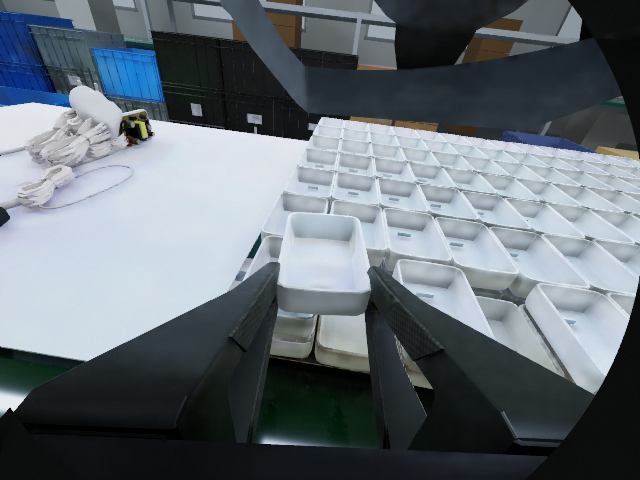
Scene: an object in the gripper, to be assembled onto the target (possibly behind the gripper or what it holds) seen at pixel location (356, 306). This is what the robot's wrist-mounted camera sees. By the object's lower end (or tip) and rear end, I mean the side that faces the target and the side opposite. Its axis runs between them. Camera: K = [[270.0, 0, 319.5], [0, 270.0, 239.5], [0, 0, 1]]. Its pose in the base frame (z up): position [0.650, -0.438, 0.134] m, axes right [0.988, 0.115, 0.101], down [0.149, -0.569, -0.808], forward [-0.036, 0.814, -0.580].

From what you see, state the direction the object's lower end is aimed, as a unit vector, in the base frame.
[0.02, -0.01, -1.00]
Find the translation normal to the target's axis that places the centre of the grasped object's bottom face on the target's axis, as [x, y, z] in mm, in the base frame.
[21.7, 2.4, 0.0]
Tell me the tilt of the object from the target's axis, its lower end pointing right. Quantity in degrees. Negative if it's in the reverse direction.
1
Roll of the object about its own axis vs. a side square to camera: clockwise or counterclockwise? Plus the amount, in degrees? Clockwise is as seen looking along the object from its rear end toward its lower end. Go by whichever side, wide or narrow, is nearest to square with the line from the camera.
counterclockwise, 4°
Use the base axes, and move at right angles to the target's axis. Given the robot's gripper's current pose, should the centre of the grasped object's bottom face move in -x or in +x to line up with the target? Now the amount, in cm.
+x, 2.2 cm
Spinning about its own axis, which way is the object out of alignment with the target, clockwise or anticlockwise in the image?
It's out anticlockwise.
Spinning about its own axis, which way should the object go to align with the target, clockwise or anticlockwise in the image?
It should go clockwise.
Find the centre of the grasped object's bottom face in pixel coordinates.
(321, 273)
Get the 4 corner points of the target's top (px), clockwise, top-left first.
(326, 265), (386, 275), (398, 362), (313, 348)
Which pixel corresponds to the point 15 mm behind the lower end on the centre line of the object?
(323, 249)
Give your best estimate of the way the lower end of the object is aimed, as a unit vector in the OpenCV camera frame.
[-0.08, 0.82, 0.57]
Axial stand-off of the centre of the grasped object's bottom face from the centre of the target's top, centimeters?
2.3 cm
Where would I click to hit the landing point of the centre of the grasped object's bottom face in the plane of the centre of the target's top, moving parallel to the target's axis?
(317, 303)
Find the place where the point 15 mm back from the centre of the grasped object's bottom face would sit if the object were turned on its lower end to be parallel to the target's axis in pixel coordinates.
(324, 249)
